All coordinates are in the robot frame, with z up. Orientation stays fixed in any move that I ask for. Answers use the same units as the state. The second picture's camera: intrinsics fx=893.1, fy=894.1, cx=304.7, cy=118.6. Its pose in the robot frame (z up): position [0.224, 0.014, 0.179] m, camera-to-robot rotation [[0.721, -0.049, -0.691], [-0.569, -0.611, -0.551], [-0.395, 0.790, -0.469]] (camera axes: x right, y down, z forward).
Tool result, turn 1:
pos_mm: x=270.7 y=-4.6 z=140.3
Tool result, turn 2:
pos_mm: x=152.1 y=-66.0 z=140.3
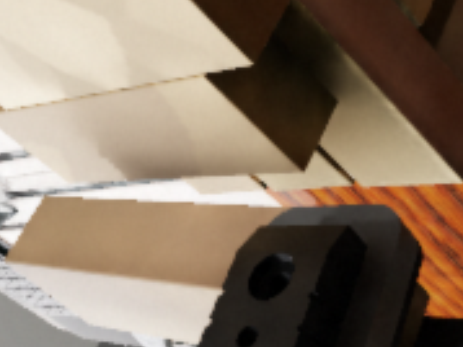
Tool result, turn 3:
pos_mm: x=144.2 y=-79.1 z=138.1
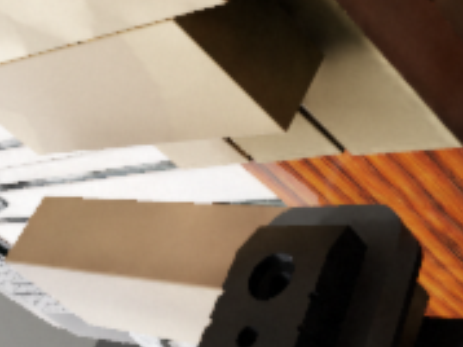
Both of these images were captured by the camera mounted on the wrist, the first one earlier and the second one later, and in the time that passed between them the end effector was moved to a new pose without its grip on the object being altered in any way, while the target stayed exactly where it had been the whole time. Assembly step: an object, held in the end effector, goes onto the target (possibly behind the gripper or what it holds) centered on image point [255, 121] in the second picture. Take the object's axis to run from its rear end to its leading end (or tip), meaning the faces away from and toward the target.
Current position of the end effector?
x=144.2 y=-79.1 z=138.1
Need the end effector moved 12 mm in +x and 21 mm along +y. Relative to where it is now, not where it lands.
x=12.0 y=21.0 z=0.0
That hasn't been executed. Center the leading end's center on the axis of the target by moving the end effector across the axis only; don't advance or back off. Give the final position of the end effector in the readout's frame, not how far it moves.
x=143.9 y=-74.4 z=138.1
